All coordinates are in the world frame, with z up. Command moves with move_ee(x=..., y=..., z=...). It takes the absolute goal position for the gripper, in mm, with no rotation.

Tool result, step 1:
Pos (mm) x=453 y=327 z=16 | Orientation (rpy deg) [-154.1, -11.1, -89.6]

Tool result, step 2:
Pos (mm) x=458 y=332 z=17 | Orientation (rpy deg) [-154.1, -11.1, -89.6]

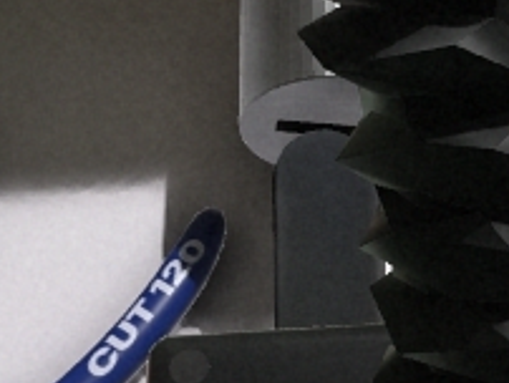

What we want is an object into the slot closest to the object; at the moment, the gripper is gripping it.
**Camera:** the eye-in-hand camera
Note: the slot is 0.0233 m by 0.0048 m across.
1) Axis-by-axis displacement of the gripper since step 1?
x=5 y=5 z=1
